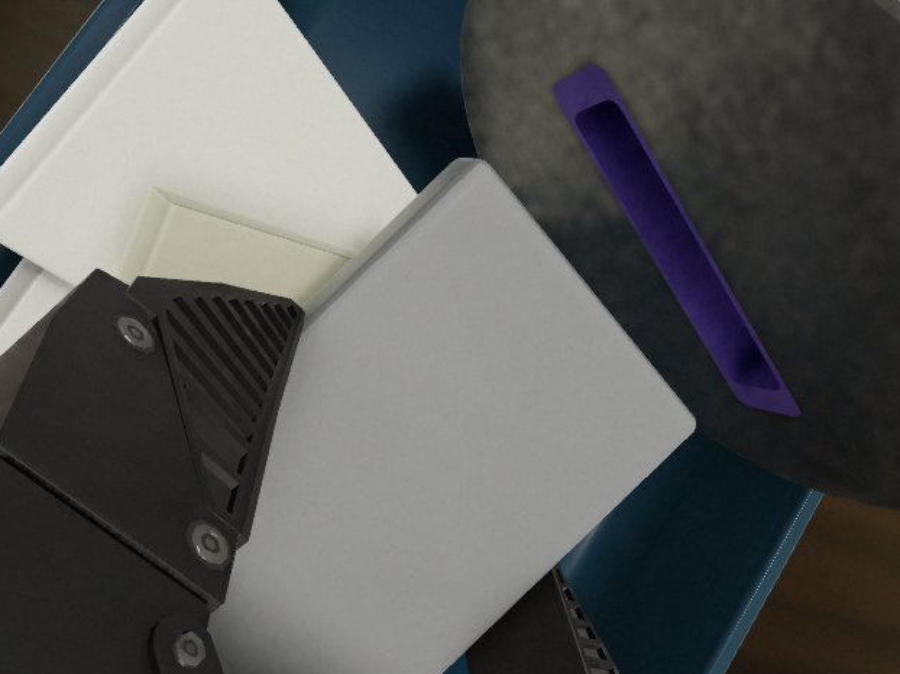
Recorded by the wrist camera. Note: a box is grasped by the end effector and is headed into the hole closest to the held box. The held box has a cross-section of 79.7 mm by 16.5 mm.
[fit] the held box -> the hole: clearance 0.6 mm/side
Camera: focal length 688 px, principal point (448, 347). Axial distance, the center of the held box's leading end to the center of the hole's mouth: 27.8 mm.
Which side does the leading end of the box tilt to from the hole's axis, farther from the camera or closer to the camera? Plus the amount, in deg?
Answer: closer, 12.3°
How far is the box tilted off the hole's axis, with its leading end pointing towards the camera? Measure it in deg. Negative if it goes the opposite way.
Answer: 12.3
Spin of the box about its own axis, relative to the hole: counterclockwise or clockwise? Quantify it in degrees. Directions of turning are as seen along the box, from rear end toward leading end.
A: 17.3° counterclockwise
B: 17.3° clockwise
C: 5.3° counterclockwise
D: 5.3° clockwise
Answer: D
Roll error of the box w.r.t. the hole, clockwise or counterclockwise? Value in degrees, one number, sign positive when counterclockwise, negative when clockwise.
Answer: -5.3
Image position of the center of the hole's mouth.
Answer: (679, 256)
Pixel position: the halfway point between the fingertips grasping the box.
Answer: (389, 452)
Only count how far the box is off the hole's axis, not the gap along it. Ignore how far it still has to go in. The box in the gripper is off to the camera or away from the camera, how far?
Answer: To the camera, 10.2 mm.
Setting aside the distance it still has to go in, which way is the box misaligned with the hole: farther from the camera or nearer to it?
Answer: Nearer
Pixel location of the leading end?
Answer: (589, 296)
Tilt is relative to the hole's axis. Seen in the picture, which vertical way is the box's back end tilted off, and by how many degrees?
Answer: Down, 2.7°
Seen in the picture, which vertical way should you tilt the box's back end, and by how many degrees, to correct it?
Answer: Up, 2.7°
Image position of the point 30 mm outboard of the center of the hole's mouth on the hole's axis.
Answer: (589, 336)
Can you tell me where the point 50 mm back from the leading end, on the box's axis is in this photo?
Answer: (420, 459)
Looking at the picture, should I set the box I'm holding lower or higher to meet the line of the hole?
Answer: lower
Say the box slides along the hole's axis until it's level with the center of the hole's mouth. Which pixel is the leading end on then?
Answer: (678, 219)
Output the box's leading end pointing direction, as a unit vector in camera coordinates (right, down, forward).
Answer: [0.72, -0.69, 0.00]
